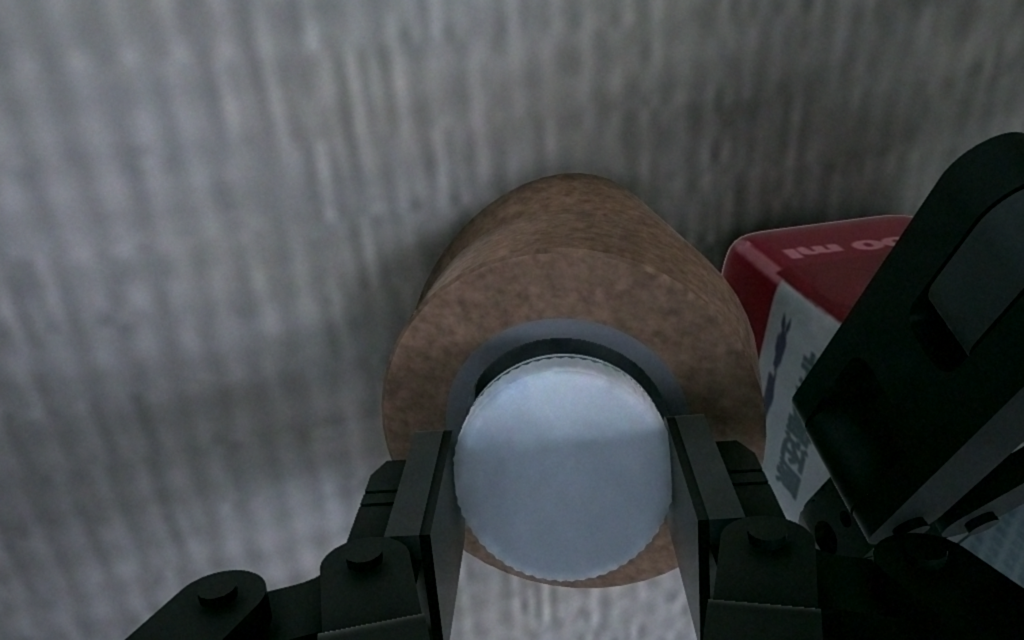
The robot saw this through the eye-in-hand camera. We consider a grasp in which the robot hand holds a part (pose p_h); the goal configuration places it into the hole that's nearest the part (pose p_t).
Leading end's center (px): [563, 456]
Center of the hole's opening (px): [567, 432]
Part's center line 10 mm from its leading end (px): [564, 471]
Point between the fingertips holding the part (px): [562, 486]
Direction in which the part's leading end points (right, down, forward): [0.05, -0.12, 0.99]
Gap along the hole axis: 9.0 mm
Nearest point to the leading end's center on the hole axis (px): [561, 456]
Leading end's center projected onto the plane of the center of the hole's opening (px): [569, 432]

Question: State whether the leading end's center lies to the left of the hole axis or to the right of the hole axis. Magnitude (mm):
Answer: Right, 0.5 mm

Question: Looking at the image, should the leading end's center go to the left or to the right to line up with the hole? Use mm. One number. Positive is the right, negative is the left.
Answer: -0.5

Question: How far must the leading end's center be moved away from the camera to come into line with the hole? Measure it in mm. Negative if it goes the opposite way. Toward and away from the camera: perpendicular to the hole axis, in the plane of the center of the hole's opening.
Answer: 0.2

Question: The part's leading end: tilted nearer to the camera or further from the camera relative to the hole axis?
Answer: Further

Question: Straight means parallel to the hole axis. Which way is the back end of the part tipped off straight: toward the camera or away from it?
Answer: The back end is tipped toward the camera.

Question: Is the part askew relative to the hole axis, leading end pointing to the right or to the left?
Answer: Left

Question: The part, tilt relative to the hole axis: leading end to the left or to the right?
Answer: Left
